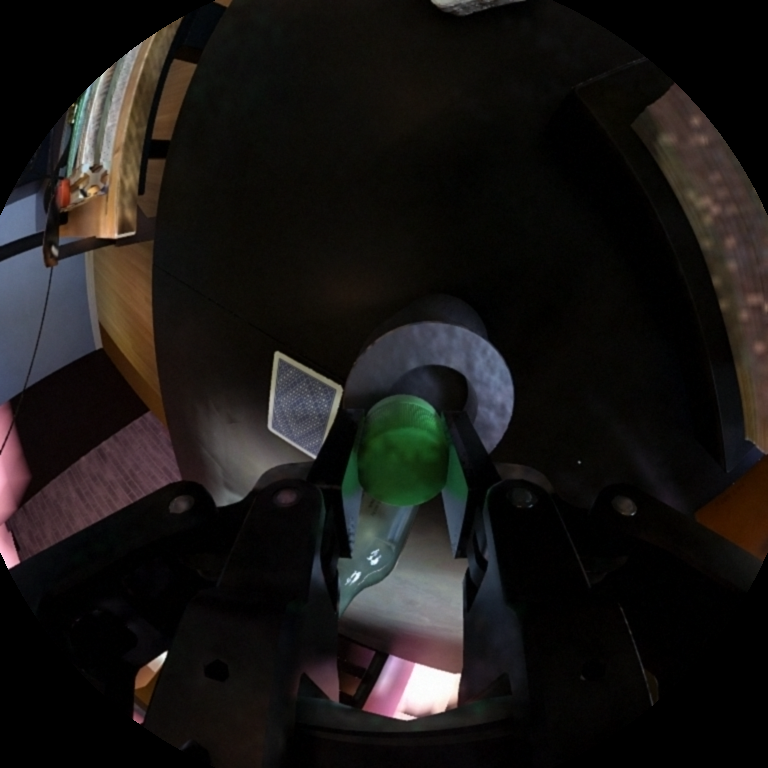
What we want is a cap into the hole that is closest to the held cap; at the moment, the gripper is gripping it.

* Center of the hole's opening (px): (431, 410)
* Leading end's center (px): (402, 430)
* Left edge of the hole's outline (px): (384, 418)
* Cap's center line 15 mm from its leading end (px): (403, 456)
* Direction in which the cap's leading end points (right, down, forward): [0.04, -0.31, 0.95]
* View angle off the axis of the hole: 26°
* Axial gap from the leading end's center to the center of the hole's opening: 2.9 mm
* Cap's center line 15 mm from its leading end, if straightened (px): (403, 457)
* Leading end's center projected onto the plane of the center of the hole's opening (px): (402, 426)
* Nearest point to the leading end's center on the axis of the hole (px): (432, 414)

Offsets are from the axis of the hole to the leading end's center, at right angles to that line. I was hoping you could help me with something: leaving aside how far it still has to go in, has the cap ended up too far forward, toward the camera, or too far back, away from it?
back

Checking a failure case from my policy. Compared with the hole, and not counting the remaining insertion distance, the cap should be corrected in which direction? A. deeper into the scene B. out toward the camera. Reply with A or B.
B

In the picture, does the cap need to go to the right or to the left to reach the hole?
It needs to go to the right.

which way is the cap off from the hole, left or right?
left

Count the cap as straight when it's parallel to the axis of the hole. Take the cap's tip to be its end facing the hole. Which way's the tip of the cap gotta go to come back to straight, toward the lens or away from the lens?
Toward
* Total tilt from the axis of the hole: 2°
